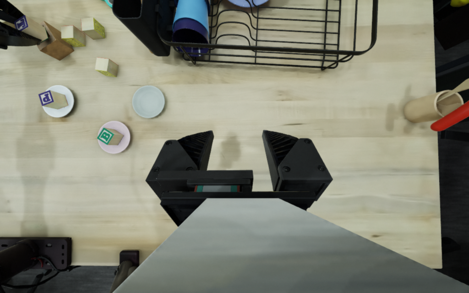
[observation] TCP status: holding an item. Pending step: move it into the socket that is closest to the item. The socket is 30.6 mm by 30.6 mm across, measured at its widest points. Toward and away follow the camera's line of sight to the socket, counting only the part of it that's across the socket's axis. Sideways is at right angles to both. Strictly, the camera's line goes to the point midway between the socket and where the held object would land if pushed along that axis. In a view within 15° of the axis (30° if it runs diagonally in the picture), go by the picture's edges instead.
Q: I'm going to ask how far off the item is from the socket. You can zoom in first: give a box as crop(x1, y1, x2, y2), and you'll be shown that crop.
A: crop(0, 0, 100, 100)
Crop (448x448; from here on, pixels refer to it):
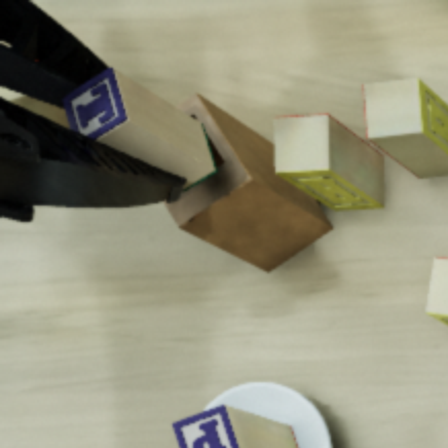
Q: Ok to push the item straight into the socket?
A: Not yet. Swing the item's back end 7.2° nearer to the camera, pivoting on its leading end. Twist it 9.6° anticlockwise, as seen from its back end. Shift the item 2 mm toward the top of the picture and 18 mm further from the camera. Then push it straight in.
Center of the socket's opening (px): (184, 154)
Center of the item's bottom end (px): (187, 161)
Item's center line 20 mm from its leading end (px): (126, 127)
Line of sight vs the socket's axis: 57.8°
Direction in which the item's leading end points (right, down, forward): [0.13, 0.08, 0.99]
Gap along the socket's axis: 9 mm
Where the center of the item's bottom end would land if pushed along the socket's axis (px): (211, 175)
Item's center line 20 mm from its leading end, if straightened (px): (131, 129)
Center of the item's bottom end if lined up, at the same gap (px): (159, 140)
